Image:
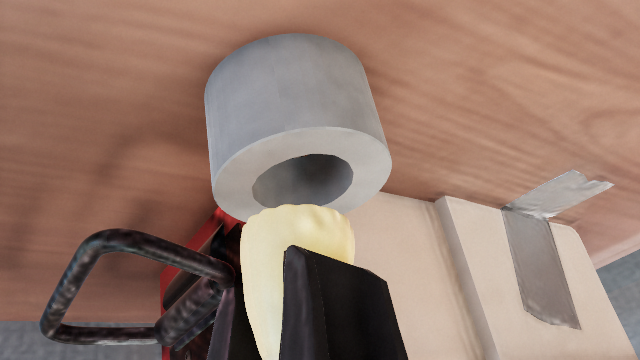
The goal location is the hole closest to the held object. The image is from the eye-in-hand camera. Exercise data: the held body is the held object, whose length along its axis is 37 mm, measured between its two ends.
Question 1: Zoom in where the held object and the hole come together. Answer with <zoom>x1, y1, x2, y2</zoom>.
<zoom>160, 20, 420, 280</zoom>
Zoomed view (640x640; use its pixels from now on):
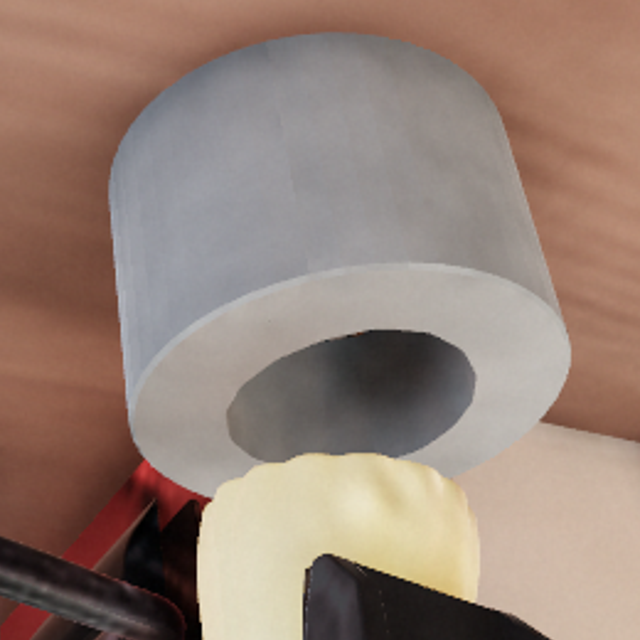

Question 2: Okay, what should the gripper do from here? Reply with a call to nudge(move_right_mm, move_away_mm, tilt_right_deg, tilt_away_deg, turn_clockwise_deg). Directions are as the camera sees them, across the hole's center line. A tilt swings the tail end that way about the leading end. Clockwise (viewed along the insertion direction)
nudge(3.8, 9.7, 11, 2, 0)
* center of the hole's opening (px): [355, 405]
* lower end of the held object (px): [343, 516]
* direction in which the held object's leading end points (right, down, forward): [0.01, -0.84, 0.54]
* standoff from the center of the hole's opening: 20 mm
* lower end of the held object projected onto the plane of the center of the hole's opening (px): [316, 370]
